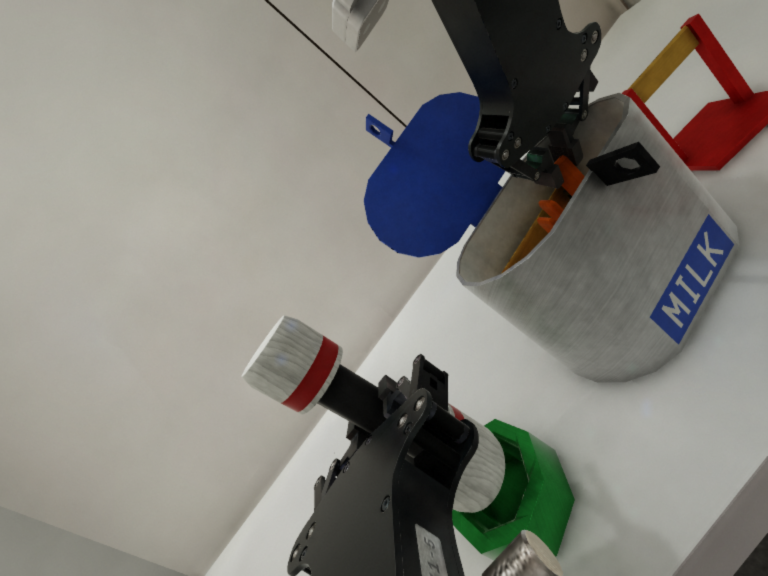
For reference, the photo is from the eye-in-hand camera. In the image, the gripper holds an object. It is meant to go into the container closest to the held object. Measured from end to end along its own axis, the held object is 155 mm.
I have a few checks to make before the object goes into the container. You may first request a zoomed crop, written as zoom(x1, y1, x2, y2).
zoom(140, 106, 610, 576)
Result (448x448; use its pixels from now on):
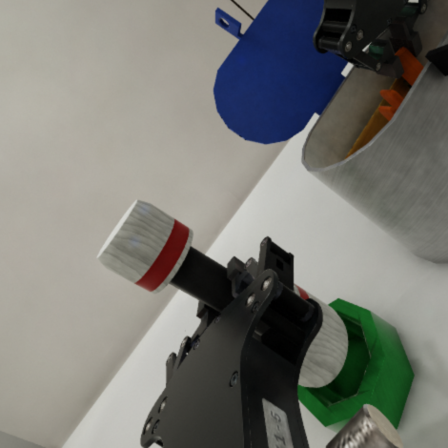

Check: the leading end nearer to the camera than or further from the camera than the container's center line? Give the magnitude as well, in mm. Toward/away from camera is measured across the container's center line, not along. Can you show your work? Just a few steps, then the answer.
Leading end at (318, 346), container at (332, 354)
Gap along the axis ≈ 16.6 mm
Pushed straight in, it lands at (335, 356)
Its miss has a component of 4.2 px nearer to the camera
Scale that way ≈ 1.16 px/mm
Offset = 4.2 / 1.16 = 3.6 mm
So: Nearer, 3.6 mm

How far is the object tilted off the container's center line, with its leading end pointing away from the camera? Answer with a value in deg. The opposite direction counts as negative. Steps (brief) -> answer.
If it were straight, the object would be seen about 48° from end-on
It's seen about 47° from end-on
Its rear end leans 48 - 47 = 1° nearer to the camera, so its leading end points further from the camera
So: +1

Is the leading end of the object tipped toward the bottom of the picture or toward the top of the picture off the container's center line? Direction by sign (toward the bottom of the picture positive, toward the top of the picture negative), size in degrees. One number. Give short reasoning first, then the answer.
Leading end at (318, 346)
50 mm back along its center line: (263, 313)
If it were straight, that would be at (262, 312)
The difference has a component of 0.5 px toward the bottom of the picture
At about 1.67 px/mm, that's 0.5 / 1.67 = 0.3 mm
Its rear end leans asin(0.3 / 50) = 0° that way
So: 0
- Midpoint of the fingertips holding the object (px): (227, 286)
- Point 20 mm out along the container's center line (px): (311, 342)
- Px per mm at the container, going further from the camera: 1.1
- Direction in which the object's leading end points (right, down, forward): [0.78, 0.57, 0.27]
